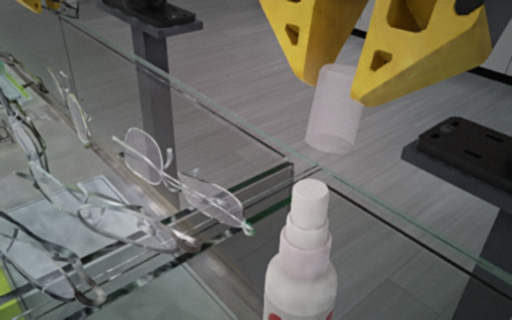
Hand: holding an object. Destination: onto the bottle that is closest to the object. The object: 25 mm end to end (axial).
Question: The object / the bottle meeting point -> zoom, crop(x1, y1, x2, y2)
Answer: crop(240, 70, 450, 280)
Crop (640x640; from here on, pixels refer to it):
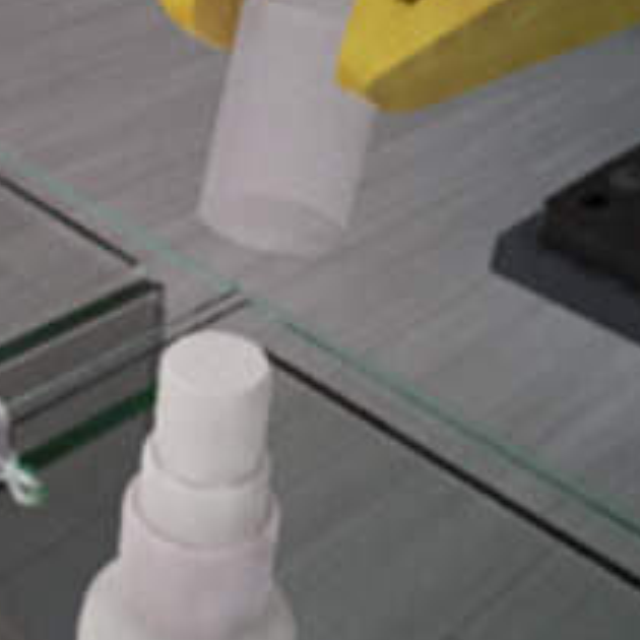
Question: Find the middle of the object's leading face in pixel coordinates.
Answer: (271, 221)
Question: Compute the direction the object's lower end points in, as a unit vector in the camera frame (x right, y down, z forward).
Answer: [-0.14, 0.89, 0.43]
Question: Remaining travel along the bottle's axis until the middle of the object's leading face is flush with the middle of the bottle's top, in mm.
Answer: 15 mm
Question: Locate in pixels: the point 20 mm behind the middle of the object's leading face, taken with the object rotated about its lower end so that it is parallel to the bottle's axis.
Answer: (294, 54)
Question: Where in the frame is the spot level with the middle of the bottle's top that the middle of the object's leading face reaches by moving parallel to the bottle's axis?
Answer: (255, 330)
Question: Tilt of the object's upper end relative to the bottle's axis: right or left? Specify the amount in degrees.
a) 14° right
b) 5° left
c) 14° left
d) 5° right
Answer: d
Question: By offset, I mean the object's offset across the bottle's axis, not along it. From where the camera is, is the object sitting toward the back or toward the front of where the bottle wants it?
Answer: back
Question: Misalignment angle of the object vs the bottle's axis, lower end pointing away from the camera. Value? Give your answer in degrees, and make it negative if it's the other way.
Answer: -9
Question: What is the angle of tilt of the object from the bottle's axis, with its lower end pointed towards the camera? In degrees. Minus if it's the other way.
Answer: 9
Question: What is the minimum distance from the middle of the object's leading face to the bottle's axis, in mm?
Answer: 8 mm
